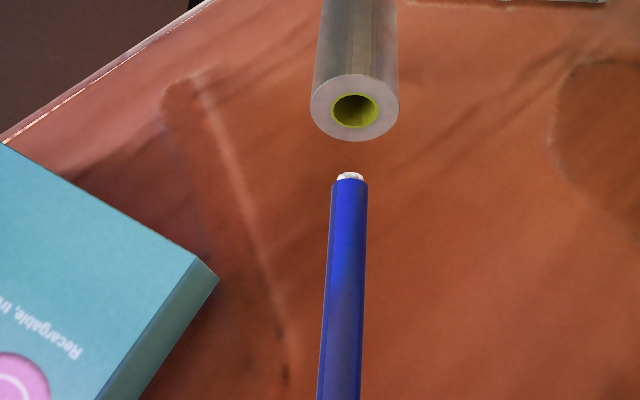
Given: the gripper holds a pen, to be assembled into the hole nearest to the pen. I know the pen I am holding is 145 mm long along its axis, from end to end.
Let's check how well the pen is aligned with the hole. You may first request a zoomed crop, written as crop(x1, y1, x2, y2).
crop(260, 40, 570, 350)
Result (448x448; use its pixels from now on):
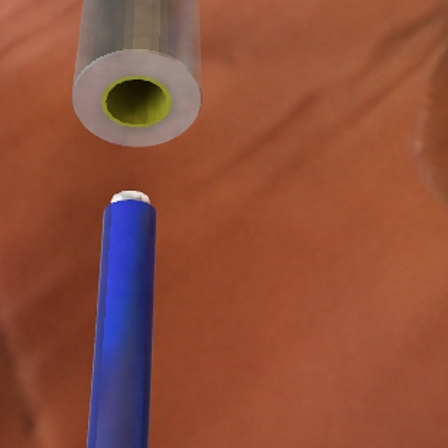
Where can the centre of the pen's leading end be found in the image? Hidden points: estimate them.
(130, 199)
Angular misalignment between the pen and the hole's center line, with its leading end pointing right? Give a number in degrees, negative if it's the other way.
+1
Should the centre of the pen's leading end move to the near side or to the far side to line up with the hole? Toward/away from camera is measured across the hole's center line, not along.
Far side
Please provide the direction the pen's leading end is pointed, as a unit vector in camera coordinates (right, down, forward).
[0.08, -0.89, 0.45]
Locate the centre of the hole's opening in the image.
(136, 102)
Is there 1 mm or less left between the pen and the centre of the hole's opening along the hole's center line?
No
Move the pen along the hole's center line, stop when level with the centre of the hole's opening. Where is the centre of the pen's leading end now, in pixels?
(136, 75)
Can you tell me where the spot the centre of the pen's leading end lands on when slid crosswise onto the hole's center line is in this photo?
(130, 225)
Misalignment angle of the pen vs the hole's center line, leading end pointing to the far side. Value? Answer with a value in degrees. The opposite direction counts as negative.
-10
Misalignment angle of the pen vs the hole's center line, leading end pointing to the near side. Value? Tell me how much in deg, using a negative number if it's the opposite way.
+10
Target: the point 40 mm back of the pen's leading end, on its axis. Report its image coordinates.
(117, 426)
